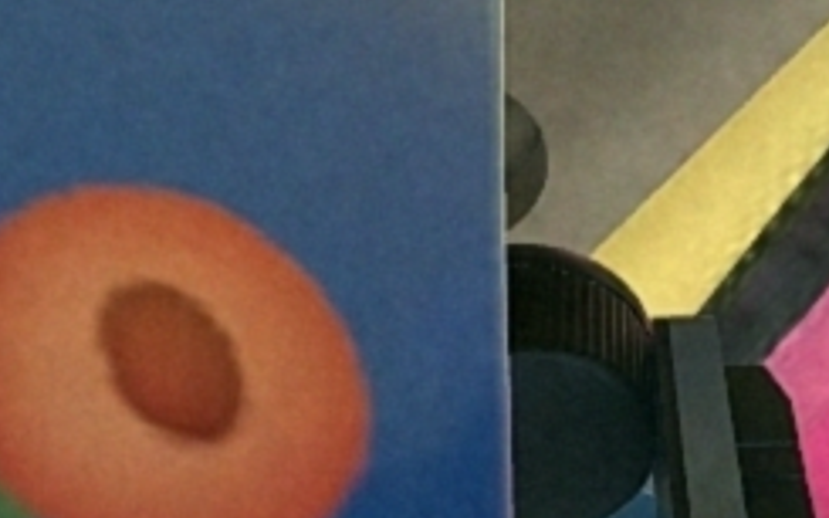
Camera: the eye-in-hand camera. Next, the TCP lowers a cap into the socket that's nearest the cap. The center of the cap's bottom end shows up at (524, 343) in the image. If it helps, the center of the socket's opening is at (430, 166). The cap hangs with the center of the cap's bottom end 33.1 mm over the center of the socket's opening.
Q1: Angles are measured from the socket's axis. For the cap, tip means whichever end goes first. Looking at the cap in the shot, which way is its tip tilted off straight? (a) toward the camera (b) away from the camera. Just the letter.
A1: b

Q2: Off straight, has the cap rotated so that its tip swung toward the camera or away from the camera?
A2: Away from the camera

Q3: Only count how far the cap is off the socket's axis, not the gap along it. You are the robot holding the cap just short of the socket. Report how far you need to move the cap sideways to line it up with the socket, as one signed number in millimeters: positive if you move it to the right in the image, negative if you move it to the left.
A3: -11 mm
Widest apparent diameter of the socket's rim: 236 px
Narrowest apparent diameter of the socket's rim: 182 px
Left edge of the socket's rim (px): (312, 170)
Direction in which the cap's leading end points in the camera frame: [0.02, -0.53, 0.85]
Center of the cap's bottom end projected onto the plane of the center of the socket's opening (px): (513, 165)
